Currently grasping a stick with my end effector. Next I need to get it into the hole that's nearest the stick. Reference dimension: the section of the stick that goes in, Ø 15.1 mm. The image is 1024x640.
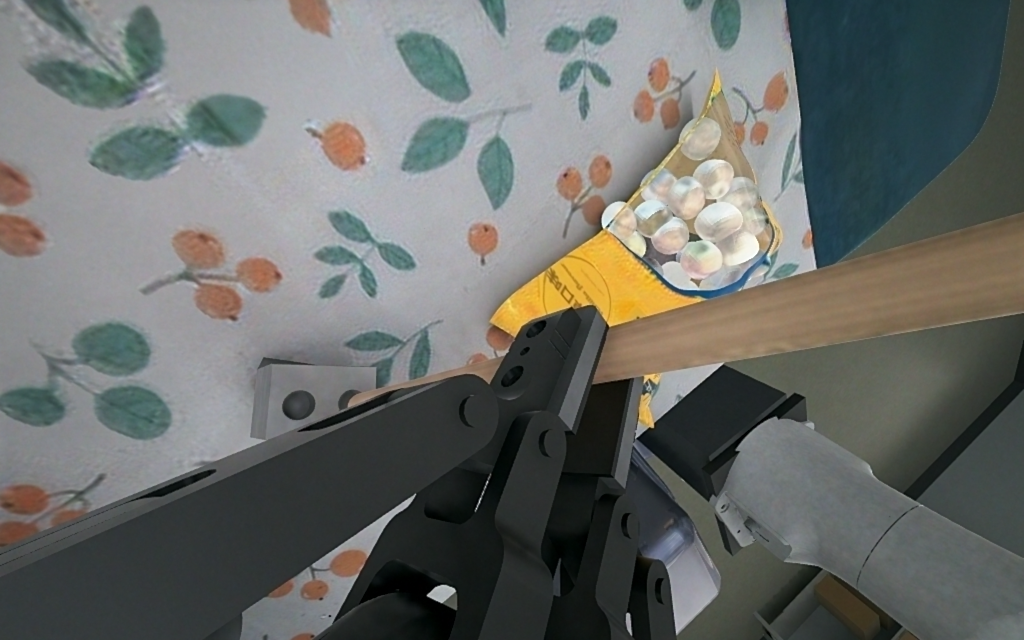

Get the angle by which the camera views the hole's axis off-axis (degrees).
21.6 degrees

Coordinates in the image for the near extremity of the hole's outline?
(338, 403)

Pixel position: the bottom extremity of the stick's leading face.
(360, 421)

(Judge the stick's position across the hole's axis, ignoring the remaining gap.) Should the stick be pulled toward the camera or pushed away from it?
pushed

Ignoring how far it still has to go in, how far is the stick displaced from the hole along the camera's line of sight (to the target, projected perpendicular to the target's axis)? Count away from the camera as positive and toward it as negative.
-1.4 mm

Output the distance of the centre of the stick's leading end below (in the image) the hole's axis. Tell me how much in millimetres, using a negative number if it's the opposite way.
2.5

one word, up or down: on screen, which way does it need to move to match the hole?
up

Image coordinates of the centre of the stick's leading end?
(360, 407)

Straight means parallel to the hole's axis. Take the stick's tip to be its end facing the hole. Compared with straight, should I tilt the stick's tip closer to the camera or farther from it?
Farther from the camera.

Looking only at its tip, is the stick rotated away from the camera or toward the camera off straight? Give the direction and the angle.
Toward the camera, 1.8°

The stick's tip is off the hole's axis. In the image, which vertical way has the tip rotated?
Down

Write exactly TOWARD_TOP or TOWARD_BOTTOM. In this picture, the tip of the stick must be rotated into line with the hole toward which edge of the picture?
TOWARD_TOP

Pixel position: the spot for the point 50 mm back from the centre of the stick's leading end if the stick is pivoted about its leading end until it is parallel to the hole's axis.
(406, 405)

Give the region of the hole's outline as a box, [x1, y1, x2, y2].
[338, 389, 365, 416]

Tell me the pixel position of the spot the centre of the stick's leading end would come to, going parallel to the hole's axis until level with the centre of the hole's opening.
(349, 407)

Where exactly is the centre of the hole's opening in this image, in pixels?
(352, 403)

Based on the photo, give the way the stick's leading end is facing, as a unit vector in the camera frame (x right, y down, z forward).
[-0.72, 0.25, 0.65]
